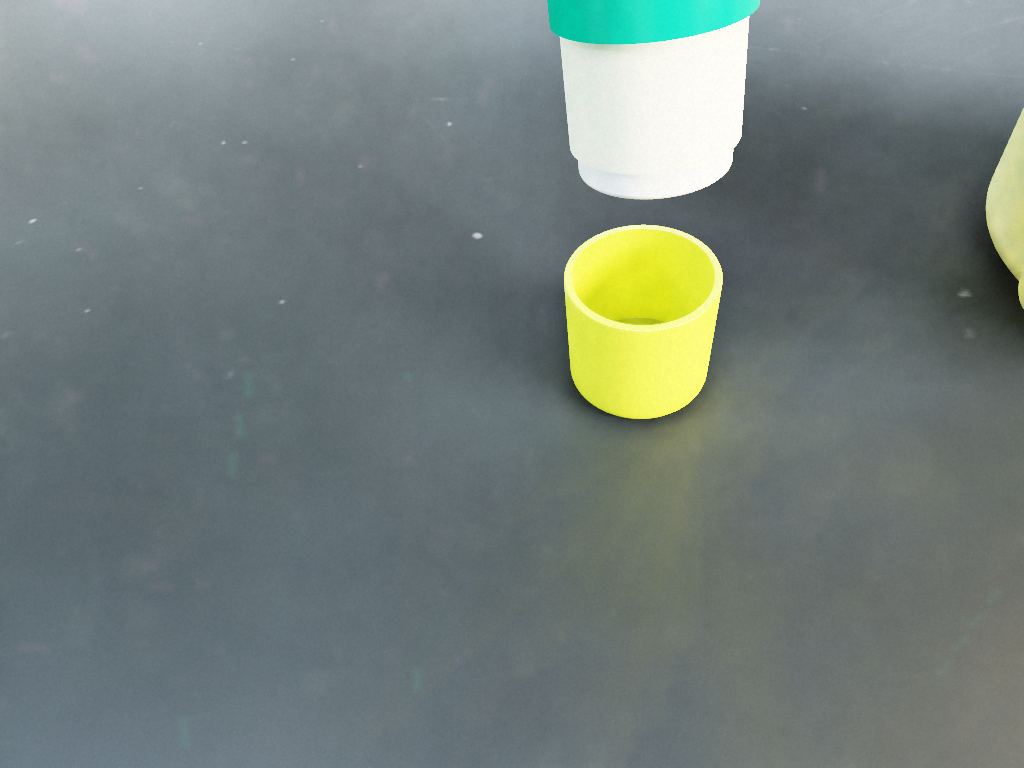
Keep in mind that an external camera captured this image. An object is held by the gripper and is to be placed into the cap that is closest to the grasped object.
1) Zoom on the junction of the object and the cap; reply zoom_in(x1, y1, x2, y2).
zoom_in(330, 0, 910, 580)
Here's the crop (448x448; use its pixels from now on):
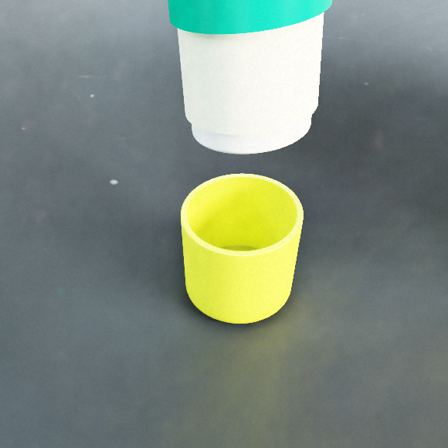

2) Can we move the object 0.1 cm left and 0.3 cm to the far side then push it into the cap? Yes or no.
No. Swing the object's tail end 4° right and 10° to the near side, pivoting on its bottom. Then make that move, and slide it straight in.
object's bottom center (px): [250, 128]
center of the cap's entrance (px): [241, 211]
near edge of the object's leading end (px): [248, 155]
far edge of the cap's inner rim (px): [243, 176]
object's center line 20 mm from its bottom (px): [248, 29]
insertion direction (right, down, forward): [0.10, 0.63, 0.77]
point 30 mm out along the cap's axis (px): [246, 105]
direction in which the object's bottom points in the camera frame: [0.14, 0.75, 0.64]
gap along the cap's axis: 2.6 cm
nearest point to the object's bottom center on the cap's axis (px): [245, 121]
